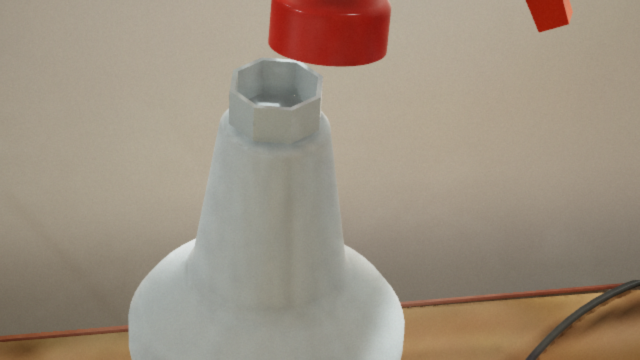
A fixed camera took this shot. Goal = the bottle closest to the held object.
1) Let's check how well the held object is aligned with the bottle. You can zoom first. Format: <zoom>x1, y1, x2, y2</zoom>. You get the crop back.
<zoom>180, 0, 480, 300</zoom>
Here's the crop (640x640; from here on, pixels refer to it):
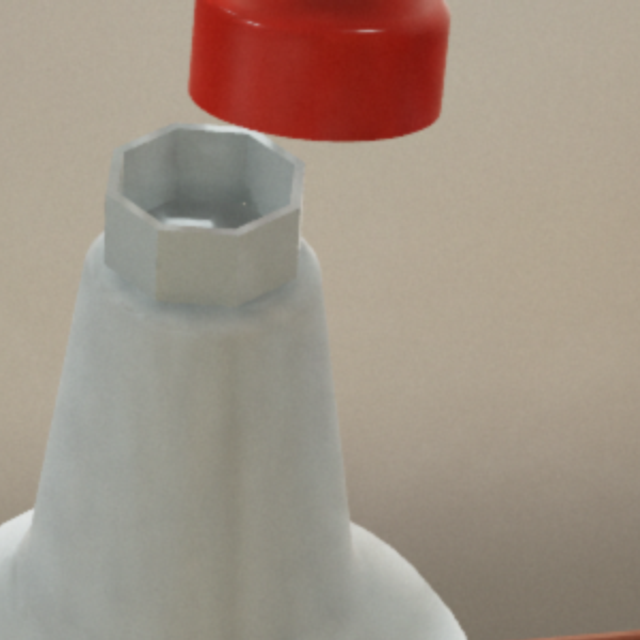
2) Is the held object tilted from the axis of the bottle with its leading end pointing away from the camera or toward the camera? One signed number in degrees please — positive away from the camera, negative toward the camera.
-14
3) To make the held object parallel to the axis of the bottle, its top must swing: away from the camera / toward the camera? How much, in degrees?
Toward, 14°
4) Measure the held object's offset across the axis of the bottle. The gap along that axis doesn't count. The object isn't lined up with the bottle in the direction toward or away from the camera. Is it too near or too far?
Too near
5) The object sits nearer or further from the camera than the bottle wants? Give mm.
Nearer, 3.5 mm.
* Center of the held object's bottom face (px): x=314, y=98
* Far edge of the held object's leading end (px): x=314, y=57
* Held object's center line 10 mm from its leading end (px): x=321, y=24
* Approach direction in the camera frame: [-0.04, 0.80, 0.59]
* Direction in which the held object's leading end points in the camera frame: [-0.08, 0.92, 0.38]
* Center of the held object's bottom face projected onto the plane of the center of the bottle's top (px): x=309, y=198
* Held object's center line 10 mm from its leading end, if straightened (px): x=318, y=32
